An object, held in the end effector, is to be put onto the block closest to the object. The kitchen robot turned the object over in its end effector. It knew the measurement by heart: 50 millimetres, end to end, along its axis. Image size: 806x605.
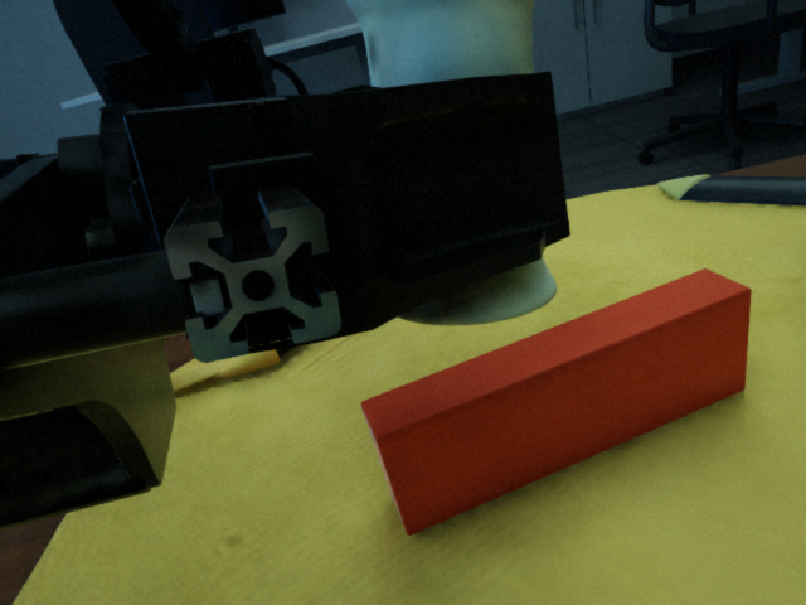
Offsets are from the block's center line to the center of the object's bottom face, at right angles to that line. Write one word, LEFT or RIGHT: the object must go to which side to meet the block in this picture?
RIGHT
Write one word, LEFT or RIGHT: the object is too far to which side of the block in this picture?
LEFT
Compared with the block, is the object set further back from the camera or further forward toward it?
Further forward
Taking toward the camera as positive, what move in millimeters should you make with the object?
-17 mm
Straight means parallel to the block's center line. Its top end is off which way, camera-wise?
Away from the camera.
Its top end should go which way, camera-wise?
Toward the camera.
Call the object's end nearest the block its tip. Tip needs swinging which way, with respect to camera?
Away from the camera.
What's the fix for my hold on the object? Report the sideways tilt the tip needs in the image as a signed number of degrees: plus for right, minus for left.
5°
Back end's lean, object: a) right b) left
a
